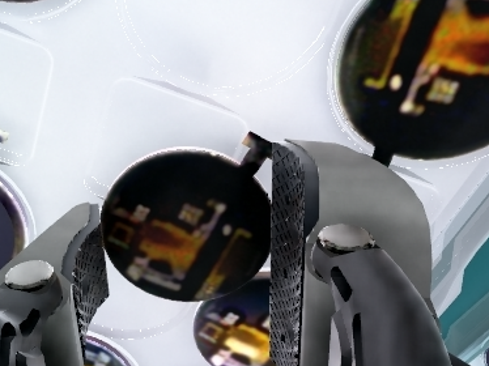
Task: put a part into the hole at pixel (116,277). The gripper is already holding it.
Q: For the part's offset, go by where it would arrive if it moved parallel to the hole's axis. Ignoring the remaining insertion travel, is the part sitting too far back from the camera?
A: No.

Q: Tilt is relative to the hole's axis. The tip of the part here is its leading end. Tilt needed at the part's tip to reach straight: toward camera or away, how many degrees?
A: Toward, 4.6°

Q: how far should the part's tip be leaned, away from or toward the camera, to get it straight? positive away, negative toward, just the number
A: -4.6°

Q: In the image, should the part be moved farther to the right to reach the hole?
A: No

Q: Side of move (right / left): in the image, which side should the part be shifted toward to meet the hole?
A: Left

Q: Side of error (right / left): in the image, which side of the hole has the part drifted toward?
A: Right

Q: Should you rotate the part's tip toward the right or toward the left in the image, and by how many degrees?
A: Toward the right, 2.9°

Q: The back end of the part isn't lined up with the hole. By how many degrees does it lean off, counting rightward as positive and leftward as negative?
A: +2.9°

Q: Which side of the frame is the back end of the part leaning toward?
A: Right
